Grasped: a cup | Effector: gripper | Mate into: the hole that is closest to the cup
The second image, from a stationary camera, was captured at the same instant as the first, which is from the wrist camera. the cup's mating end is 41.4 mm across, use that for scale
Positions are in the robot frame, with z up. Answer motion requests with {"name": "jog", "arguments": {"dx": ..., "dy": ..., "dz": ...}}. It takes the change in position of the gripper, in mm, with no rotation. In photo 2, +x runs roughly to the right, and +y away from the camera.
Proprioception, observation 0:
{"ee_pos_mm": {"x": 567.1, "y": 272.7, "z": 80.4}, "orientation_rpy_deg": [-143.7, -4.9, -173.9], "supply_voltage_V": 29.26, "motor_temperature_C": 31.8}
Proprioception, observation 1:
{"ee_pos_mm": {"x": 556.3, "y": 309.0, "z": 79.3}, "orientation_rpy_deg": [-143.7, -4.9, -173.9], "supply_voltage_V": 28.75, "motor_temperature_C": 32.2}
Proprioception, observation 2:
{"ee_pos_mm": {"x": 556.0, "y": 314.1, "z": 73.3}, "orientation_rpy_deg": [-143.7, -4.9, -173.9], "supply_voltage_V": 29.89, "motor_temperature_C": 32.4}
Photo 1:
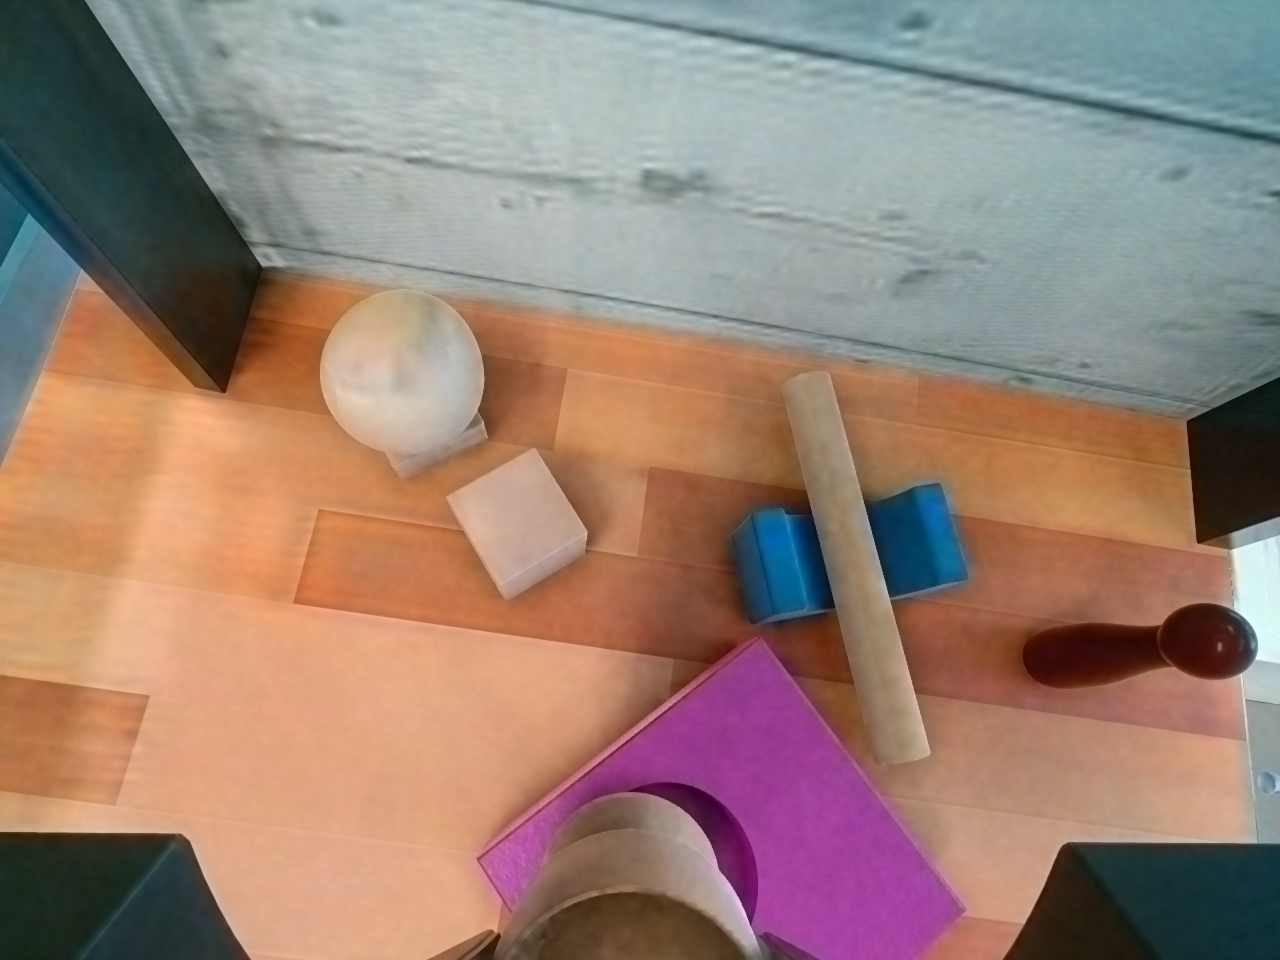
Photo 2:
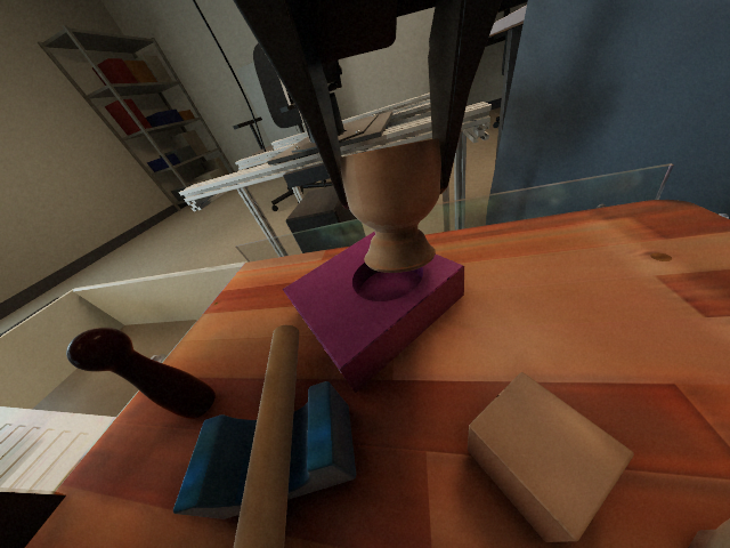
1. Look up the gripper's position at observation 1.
{"x": 556.3, "y": 309.0, "z": 79.3}

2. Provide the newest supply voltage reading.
29.89 V

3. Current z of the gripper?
73.3 mm

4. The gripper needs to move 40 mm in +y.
{"name": "jog", "arguments": {"dx": 0.0, "dy": 40.0, "dz": 0.0}}
